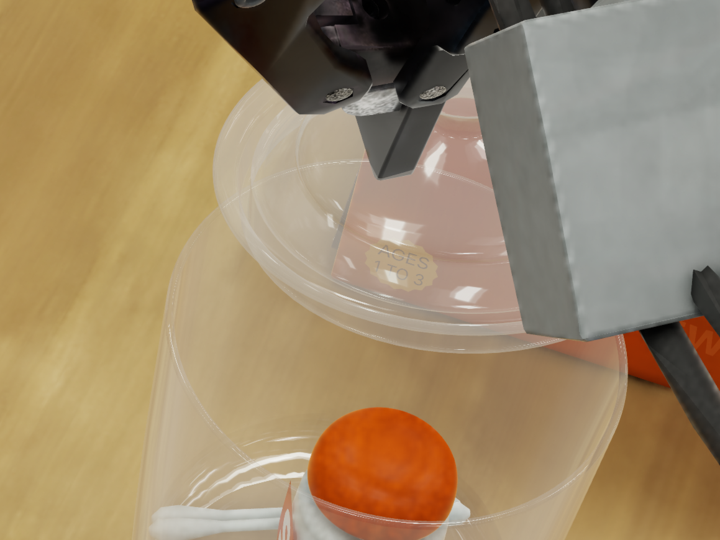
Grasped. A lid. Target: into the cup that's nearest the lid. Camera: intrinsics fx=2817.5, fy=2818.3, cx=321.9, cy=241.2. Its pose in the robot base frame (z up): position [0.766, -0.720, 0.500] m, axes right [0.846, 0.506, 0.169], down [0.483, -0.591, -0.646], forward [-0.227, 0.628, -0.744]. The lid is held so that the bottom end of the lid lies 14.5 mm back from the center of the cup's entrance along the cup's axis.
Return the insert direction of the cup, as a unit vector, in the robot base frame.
[0.00, 0.00, -1.00]
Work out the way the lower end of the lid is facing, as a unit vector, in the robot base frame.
[0.22, -0.07, -0.97]
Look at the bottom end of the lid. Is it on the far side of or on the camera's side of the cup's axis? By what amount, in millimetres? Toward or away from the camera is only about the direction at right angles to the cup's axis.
far side, 21.2 mm
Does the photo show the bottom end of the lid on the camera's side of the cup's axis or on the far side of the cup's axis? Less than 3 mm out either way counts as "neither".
far side
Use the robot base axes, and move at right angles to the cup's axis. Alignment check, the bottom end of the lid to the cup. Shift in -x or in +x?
+x
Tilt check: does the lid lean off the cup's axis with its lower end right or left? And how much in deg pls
right, 11°
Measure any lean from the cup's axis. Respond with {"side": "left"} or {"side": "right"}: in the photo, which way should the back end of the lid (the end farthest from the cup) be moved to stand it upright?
{"side": "right"}
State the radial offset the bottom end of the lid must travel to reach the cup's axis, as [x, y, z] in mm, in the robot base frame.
[2.3, -21.4, 0.0]
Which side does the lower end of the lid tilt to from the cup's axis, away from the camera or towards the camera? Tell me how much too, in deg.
towards, 8°
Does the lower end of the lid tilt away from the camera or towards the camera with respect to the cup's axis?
towards
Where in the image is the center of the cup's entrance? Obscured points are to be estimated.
(399, 333)
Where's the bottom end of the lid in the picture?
(458, 211)
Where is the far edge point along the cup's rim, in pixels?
(448, 176)
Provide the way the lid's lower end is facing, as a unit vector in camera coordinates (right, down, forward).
[-0.02, 0.78, 0.63]
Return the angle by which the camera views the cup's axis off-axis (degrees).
41°
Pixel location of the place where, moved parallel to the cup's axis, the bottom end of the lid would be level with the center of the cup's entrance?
(443, 260)
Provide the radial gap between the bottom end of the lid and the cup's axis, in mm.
21.5 mm
